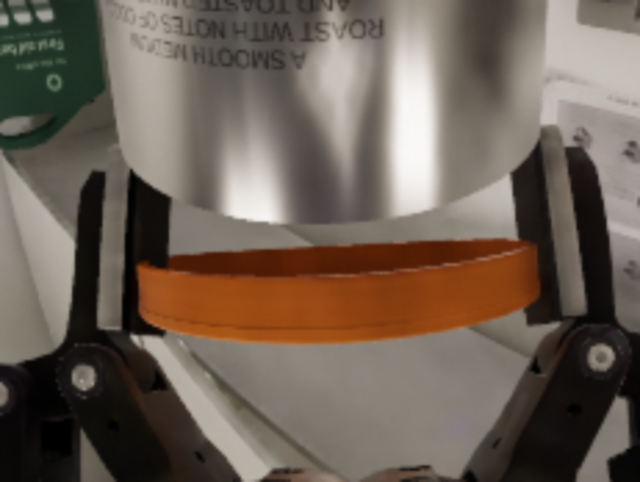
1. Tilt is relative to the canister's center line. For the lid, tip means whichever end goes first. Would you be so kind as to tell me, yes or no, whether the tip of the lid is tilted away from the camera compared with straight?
Yes
